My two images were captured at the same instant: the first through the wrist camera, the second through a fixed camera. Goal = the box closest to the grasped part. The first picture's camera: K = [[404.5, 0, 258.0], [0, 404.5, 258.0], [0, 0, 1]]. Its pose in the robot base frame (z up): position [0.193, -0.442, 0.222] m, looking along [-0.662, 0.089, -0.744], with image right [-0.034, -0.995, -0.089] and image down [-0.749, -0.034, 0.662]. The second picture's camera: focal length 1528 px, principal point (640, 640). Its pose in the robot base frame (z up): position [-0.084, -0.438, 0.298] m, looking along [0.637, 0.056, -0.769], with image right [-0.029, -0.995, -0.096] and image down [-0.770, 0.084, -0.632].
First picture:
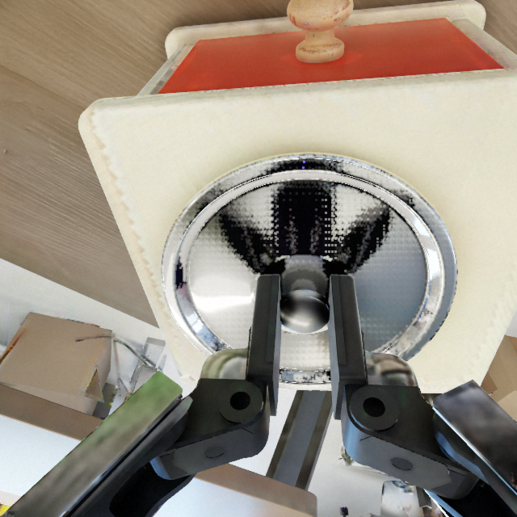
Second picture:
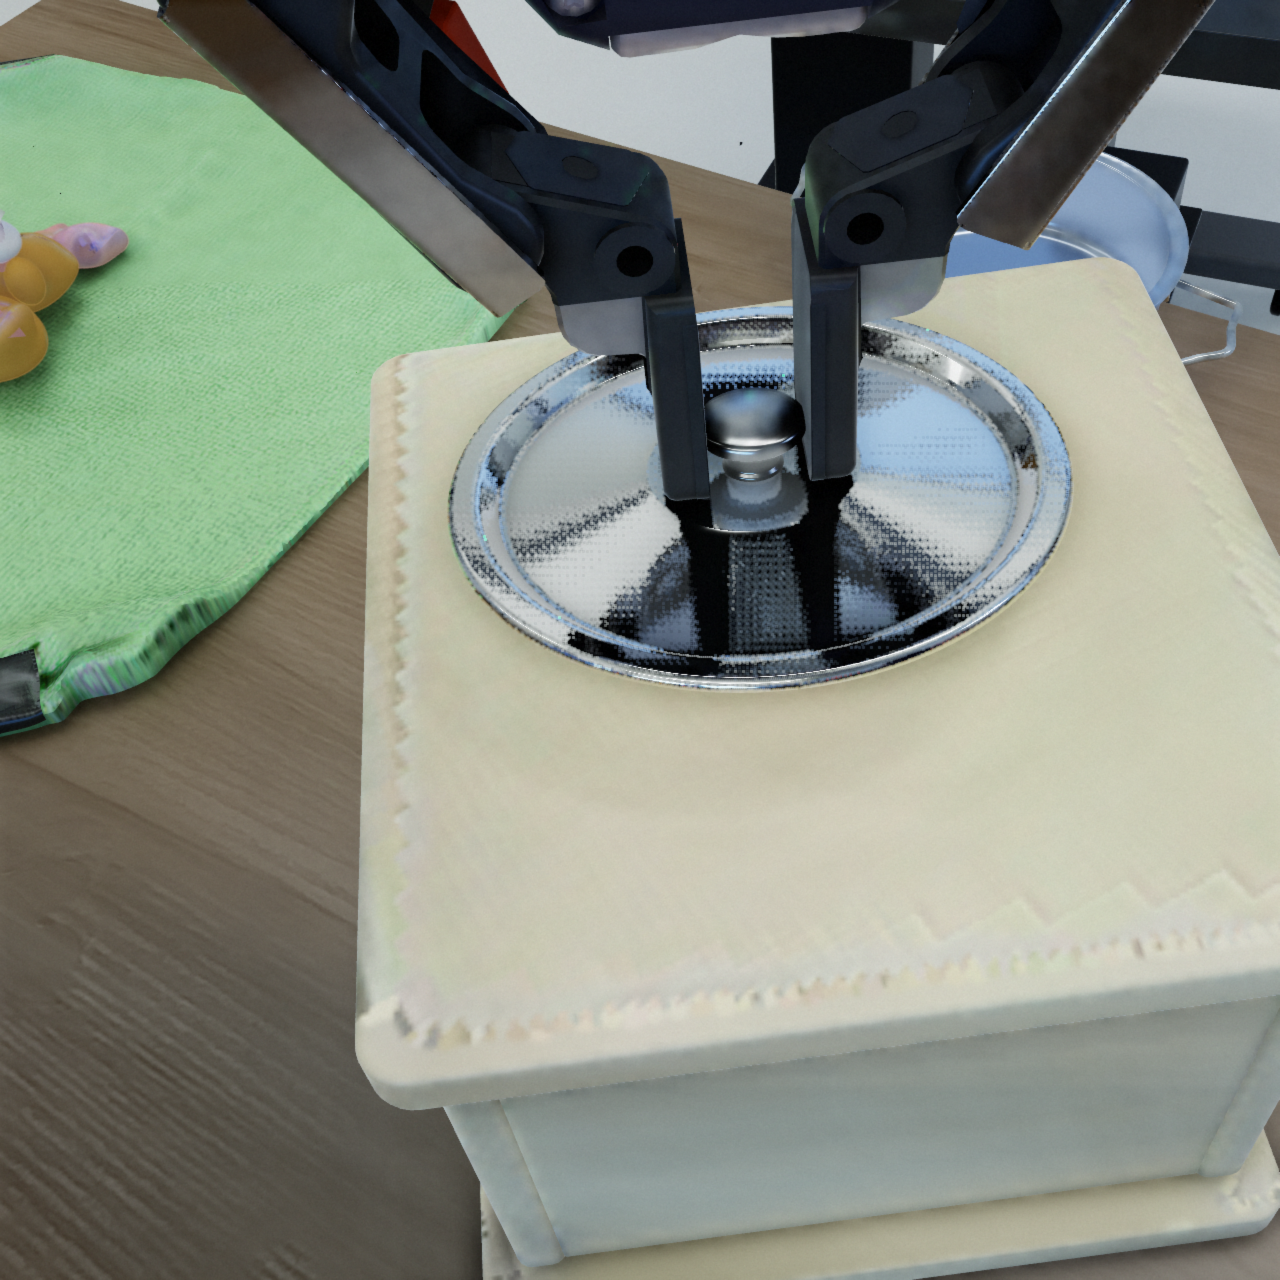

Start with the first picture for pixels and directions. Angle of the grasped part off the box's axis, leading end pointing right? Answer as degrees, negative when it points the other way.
-1

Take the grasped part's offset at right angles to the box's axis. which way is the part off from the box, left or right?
left

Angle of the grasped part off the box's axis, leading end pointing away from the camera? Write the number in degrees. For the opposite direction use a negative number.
8

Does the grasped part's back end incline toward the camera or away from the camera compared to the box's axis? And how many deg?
Toward, 8 degrees

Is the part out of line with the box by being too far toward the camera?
Yes

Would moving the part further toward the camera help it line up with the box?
No

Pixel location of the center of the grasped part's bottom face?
(303, 289)

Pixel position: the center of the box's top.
(323, 288)

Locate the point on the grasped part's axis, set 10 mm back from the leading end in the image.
(303, 307)

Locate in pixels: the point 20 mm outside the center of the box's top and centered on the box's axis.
(325, 328)

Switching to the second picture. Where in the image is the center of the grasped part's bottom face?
(754, 485)

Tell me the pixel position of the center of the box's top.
(813, 590)

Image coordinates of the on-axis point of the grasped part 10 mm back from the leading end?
(751, 434)

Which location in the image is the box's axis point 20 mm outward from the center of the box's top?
(812, 504)

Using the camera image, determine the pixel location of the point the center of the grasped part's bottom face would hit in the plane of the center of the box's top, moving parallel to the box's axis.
(757, 540)

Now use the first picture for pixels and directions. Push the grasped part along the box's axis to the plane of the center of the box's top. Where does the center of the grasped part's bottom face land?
(303, 264)

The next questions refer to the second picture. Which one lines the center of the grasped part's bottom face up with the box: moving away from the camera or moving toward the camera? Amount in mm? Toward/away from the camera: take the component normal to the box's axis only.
Toward, 11.7 mm
